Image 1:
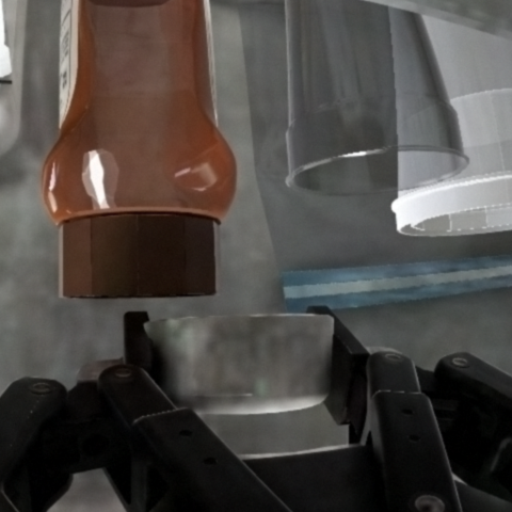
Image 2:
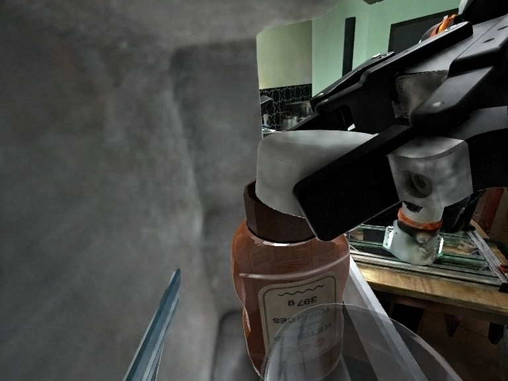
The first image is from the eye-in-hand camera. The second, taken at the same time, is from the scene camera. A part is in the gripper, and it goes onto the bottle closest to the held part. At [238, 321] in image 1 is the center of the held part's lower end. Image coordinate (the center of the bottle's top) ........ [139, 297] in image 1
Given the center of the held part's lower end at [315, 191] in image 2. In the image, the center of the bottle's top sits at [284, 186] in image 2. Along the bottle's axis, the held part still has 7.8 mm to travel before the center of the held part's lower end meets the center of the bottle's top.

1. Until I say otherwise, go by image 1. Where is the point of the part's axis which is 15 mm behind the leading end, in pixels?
[239, 374]

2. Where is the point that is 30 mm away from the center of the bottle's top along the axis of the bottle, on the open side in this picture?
[141, 398]

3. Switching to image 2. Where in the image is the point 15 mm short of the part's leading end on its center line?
[318, 158]

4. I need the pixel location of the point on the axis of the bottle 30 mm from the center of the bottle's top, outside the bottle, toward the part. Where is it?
[281, 133]

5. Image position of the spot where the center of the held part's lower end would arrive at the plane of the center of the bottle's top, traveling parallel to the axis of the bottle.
[315, 206]

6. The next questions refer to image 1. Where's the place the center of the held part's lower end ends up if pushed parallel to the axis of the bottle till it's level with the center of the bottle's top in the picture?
[237, 294]

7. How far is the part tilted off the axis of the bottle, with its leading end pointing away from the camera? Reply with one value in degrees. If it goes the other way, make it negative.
5.6

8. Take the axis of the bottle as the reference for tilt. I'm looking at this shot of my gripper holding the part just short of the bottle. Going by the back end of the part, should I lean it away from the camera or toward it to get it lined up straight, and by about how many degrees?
Away from the camera, 5.6°

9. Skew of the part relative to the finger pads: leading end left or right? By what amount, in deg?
0.7 degrees right

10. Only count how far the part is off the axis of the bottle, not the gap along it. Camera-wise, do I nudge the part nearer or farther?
farther

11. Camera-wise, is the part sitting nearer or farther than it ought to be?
nearer

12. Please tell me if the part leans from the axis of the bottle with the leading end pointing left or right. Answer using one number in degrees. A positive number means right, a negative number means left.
0.8
